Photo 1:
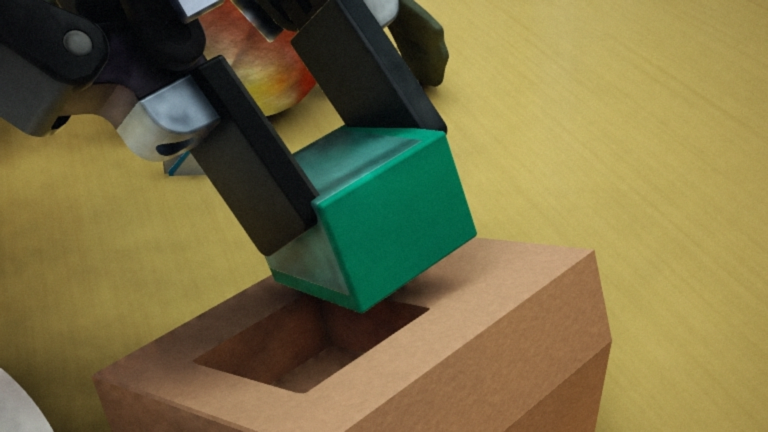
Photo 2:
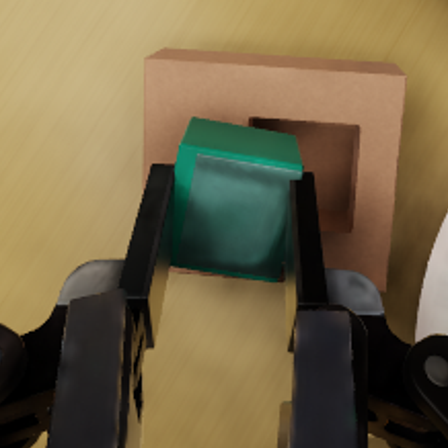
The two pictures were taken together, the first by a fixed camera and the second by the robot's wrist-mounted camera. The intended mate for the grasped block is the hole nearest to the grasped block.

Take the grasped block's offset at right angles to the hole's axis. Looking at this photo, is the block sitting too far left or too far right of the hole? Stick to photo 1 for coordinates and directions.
It's sitting too far right.

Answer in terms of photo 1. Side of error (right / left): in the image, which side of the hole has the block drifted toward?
Right

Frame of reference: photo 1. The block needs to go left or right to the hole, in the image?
Left

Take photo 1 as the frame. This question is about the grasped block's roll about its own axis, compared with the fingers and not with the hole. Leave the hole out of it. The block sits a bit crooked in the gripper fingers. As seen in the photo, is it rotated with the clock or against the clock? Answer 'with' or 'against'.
with

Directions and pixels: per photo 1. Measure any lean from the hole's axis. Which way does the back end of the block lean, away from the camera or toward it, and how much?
Toward the camera, 4.1 degrees.

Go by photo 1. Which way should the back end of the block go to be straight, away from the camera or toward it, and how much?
Away from the camera, 4.1 degrees.

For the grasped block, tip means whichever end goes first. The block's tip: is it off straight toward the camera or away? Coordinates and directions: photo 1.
Away, by 4.1°.

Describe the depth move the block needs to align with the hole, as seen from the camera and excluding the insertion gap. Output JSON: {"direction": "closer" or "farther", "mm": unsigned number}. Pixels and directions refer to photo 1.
{"direction": "closer", "mm": 11.8}

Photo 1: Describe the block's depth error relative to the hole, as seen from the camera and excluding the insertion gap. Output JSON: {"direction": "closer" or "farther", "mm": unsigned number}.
{"direction": "farther", "mm": 11.8}

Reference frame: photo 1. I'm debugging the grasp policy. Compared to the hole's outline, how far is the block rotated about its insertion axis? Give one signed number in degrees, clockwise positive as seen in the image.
8.5°

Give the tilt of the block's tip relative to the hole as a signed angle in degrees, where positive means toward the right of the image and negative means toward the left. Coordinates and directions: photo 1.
+5.0°
